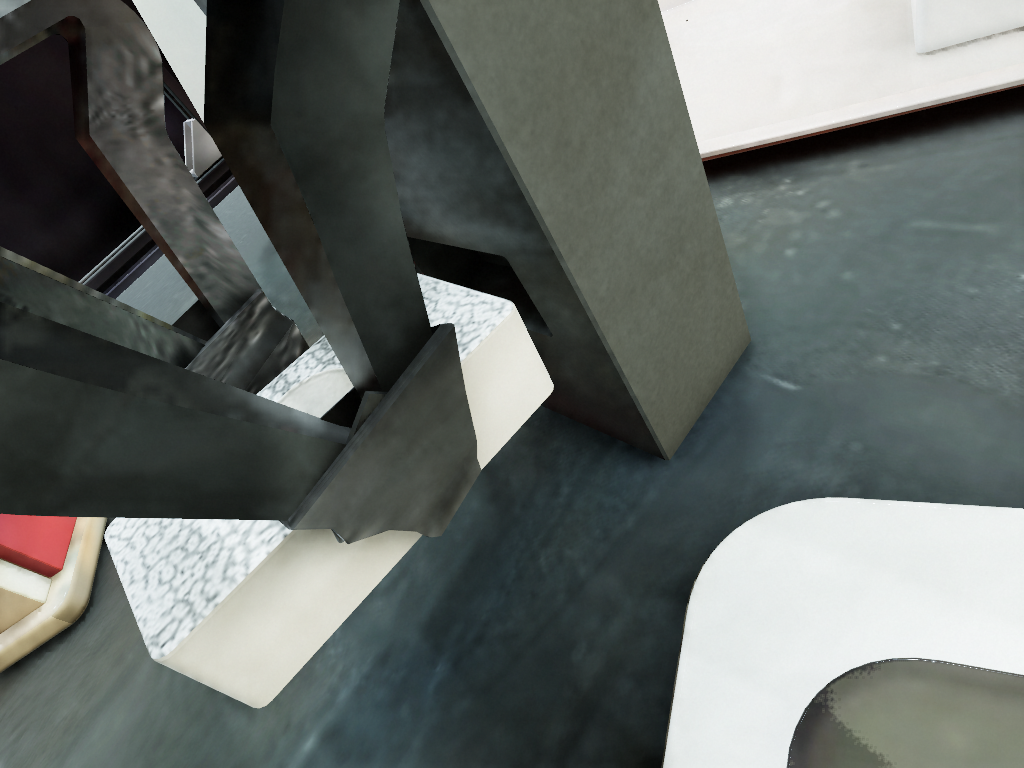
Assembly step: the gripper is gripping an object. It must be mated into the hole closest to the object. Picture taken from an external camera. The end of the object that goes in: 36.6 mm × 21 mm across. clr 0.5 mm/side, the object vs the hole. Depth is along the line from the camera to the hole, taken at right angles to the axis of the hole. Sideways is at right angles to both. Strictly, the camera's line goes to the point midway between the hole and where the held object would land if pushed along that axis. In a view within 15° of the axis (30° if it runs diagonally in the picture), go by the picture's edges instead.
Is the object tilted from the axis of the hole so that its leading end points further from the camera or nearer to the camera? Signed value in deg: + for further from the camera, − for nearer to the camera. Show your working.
Leading end at (476, 323)
50 mm back along its center line: (275, 517)
If it were straight, that would be at (296, 533)
The difference has a component of 2.2 px nearer to the camera
At about 0.79 px/mm, that's 2.2 / 0.79 = 2.8 mm
Its tail end leans asin(2.8 / 50) = 3° that way, so its leading end points further from the camera
Final answer: 3

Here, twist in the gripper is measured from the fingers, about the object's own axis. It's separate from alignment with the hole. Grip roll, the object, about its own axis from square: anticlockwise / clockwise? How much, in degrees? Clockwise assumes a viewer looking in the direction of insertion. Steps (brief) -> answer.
Across its leading end, its midline runs from (453, 281) to (497, 361)
Square in the fingers, that would run from (453, 281) to (497, 361)
So it's rolled about 0°
Final answer: 0 deg

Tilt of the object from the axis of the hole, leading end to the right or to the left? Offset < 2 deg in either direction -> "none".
right

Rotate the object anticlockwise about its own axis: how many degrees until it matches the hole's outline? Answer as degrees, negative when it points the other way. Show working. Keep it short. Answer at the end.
Across its leading end, its midline runs from (453, 281) to (497, 361)
Matched to the hole, that would run from (453, 281) to (498, 361)
So it's rolled about 1° clockwise
Final answer: 1

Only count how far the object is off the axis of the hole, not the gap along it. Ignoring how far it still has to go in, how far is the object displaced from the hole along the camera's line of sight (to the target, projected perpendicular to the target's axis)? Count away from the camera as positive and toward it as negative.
-8.1 mm

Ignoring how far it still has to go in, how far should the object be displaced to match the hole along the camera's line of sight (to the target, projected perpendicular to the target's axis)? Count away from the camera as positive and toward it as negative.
+8.1 mm

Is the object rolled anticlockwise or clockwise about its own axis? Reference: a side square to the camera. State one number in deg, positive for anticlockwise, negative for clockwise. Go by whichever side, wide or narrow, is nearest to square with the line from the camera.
-36

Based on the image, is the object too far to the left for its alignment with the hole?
No

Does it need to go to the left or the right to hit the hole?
left
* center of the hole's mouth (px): (470, 283)

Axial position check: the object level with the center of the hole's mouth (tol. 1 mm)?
no
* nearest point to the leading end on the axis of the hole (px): (445, 312)
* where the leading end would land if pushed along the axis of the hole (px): (502, 293)
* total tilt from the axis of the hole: 6 deg
